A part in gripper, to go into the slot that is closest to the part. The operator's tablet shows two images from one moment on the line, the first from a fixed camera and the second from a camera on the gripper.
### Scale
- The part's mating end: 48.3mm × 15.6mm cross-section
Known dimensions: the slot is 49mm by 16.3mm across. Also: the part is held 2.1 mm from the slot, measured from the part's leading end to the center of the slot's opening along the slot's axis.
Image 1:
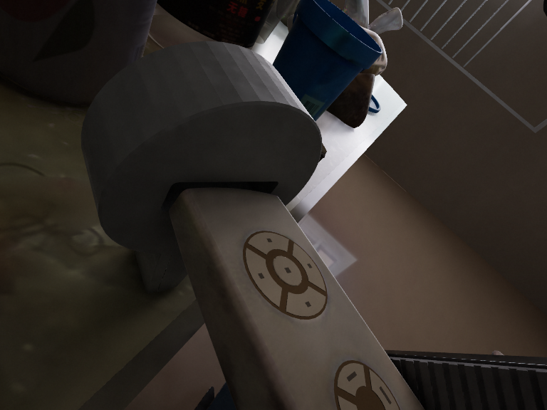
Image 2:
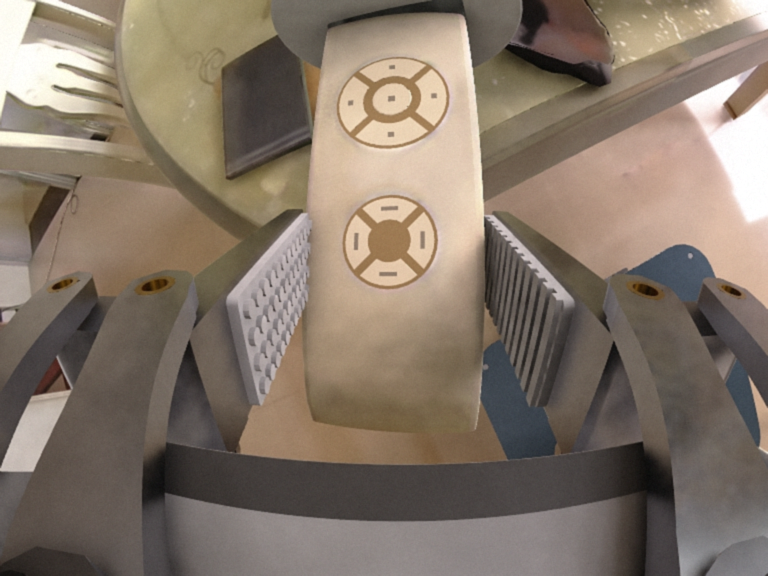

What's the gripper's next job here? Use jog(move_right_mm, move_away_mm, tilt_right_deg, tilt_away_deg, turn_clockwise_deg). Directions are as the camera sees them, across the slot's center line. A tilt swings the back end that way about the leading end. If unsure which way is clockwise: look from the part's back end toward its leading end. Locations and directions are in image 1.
jog(-0.2, 0.3, -1, 2, -7)
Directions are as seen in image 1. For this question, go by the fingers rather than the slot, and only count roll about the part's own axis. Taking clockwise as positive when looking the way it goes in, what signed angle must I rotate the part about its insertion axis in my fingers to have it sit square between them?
10.4°
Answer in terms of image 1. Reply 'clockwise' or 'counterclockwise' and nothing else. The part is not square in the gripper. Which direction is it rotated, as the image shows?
counterclockwise
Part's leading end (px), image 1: [227, 198]
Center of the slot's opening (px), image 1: [225, 195]
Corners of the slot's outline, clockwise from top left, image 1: [172, 182], [280, 181], [262, 204], [159, 211]
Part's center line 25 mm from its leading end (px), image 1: [255, 251]
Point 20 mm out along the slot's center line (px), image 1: [245, 236]
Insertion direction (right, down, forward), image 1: [-0.44, -0.79, 0.42]
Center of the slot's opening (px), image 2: [397, 22]
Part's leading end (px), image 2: [396, 25]
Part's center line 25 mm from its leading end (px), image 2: [396, 79]
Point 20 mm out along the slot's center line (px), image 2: [398, 64]
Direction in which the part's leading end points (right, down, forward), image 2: [0.01, -1.00, 0.06]
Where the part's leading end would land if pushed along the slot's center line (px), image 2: [396, 21]
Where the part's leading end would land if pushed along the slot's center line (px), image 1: [225, 194]
